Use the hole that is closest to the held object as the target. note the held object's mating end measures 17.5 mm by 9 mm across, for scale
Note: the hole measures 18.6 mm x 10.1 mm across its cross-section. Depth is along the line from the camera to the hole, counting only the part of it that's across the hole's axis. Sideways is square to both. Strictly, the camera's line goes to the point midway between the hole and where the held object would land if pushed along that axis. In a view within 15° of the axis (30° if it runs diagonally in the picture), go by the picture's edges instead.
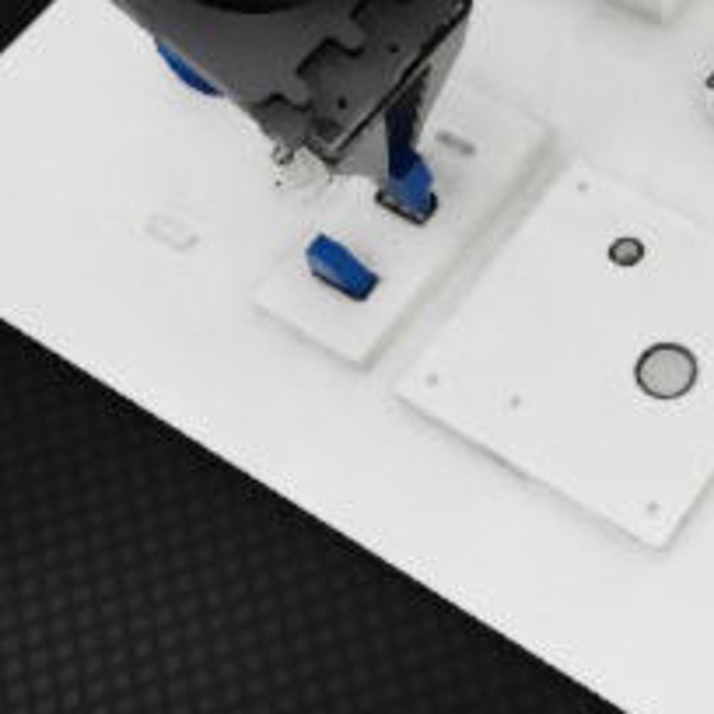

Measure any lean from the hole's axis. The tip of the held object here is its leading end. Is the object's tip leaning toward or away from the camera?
It's leaning away from the camera.
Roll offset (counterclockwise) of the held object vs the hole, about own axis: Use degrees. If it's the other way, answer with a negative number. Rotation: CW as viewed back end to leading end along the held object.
-1
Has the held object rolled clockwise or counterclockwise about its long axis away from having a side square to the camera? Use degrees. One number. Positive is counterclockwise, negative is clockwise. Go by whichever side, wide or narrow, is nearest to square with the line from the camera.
28
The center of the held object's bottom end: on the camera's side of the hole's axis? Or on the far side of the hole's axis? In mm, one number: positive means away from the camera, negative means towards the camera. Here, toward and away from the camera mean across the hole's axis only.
-1.7
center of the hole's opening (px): x=408, y=199
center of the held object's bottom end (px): x=408, y=194
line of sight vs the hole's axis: 40°
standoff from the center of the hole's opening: 4.2 mm
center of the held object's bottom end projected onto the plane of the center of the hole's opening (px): x=412, y=201
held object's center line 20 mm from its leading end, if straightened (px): x=387, y=157
